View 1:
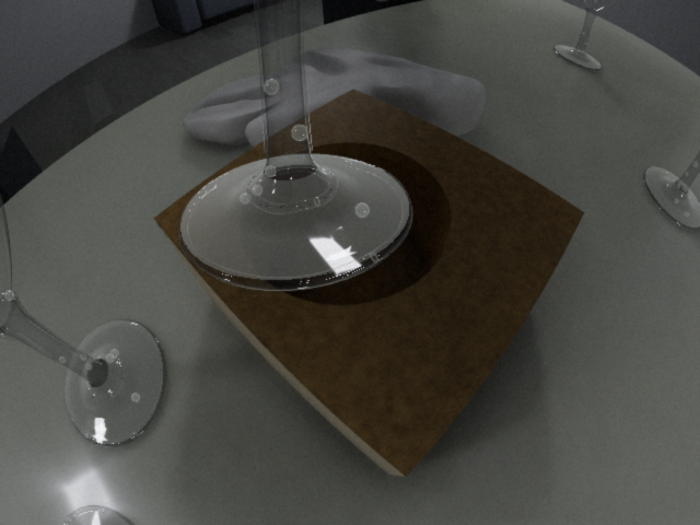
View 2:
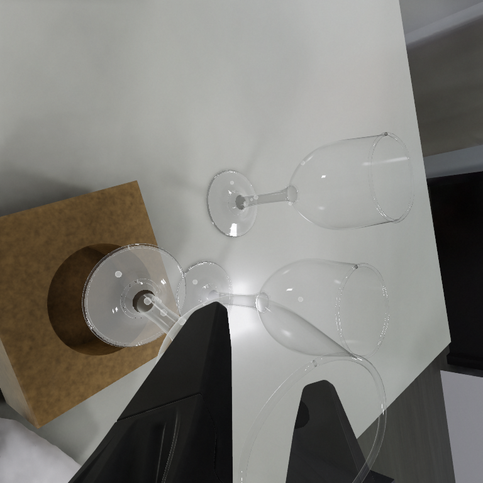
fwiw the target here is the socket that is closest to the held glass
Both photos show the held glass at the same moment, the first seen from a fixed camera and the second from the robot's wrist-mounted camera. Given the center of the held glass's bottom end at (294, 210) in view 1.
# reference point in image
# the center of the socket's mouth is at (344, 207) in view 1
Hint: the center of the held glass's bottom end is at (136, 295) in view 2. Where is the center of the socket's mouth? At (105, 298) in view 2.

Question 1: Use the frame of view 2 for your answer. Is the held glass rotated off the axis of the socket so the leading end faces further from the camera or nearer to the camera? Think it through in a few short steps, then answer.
Leading end at (136, 295)
50 mm back along its center line: (175, 328)
If it were straight, that would be at (193, 300)
The difference has a component of 11.5 px nearer to the camera
At about 1.89 px/mm, that's 11.5 / 1.89 = 6.1 mm
Its tail end leans asin(6.1 / 50) = 7° that way, so its leading end points further from the camera
Final answer: further
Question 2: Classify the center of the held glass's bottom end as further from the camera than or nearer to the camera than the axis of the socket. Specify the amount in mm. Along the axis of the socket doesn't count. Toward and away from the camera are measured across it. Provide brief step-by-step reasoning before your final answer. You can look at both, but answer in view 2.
View 2: leading end at (136, 295), socket at (105, 298)
View 1: leading end at (294, 210), socket at (344, 207)
Let g be the gap along the axis, d the offset away from view 2's camera, and s the offset downward in view 2
s ≈ -3.6 mm
In view 2 it looks 15.3 mm out along the axis: 0.43 g + 0.9 d + 0.02 s = 15.3
In view 1 it looks 0.4 mm out along the axis: 0.67 g - 0.17 d + 0.72 s = 0.4
Solving: g = 7.8 mm, d = 13.3 mm
Final answer: further, 13.3 mm
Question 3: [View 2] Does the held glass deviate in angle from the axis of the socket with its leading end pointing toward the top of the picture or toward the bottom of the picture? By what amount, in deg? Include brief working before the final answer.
Leading end at (136, 295)
50 mm back along its center line: (175, 328)
If it were straight, that would be at (193, 300)
The difference has a component of 29.4 px toward the bottom of the picture
At about 2.35 px/mm, that's 29.4 / 2.35 = 12.5 mm
Its tail end leans asin(12.5 / 50) = 14° that way, so its leading end points toward the top of the picture
Final answer: up, 14°
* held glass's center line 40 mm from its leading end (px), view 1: (281, 37)
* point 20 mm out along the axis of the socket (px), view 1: (339, 149)
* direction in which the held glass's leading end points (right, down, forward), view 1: [-0.01, 0.76, 0.65]
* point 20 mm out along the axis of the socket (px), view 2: (123, 301)
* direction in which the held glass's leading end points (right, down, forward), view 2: [-0.54, -0.18, 0.82]
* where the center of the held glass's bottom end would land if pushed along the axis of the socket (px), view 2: (129, 294)
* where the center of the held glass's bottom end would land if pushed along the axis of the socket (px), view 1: (299, 230)
